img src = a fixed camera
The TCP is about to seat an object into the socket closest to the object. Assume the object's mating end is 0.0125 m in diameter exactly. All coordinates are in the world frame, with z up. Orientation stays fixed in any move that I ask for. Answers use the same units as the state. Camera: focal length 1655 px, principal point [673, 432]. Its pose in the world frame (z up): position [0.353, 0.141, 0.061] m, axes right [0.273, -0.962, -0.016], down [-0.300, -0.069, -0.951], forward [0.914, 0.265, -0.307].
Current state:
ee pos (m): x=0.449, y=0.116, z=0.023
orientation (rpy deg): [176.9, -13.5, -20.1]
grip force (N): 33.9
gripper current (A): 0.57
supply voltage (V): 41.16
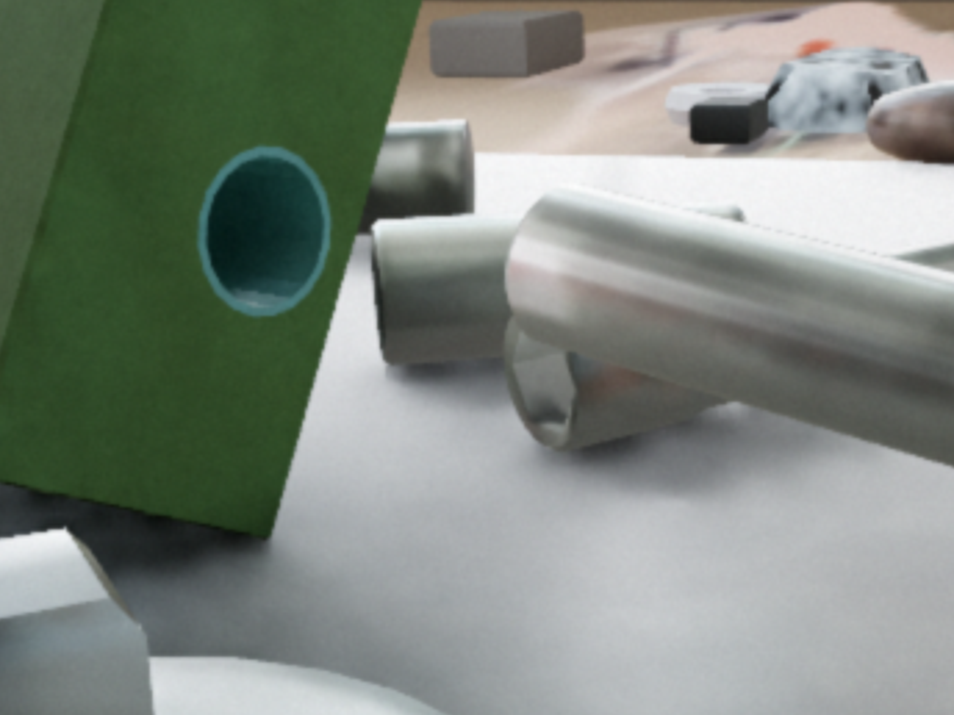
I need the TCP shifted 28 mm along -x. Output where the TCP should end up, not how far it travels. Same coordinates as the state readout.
x=0.421, y=0.116, z=0.023
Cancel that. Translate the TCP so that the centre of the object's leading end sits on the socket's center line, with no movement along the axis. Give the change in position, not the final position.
x=0.007, y=-0.003, z=-0.003
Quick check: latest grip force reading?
33.9 N
